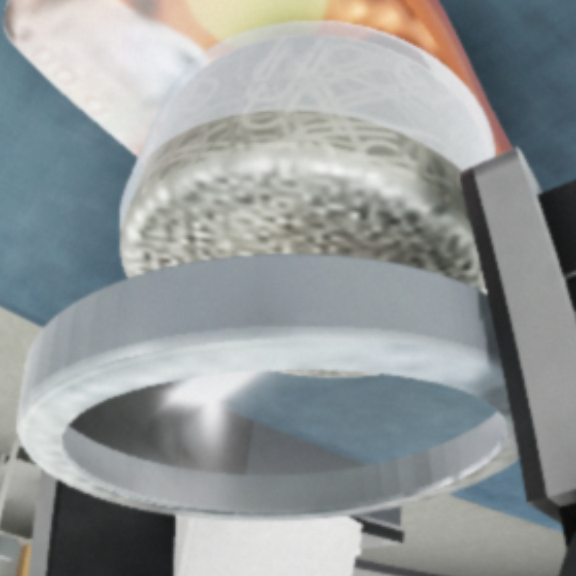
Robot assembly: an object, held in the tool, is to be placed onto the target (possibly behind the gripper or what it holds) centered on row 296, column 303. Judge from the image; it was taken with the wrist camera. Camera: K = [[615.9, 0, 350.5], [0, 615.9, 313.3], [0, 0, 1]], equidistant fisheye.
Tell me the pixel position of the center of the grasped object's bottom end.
(282, 405)
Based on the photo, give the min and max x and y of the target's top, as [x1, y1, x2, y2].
[119, 156, 495, 381]
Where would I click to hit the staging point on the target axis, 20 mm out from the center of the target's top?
(287, 423)
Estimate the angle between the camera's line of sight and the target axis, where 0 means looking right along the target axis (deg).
56
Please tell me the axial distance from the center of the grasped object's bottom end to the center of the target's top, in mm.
20
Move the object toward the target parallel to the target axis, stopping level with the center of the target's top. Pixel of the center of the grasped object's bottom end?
(300, 276)
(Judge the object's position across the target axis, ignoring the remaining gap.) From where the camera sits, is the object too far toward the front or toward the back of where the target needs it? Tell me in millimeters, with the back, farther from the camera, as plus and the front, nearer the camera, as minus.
-5 mm
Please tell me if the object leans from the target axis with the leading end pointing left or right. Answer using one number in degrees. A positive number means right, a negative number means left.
-9
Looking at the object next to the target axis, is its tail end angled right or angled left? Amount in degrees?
9 deg right
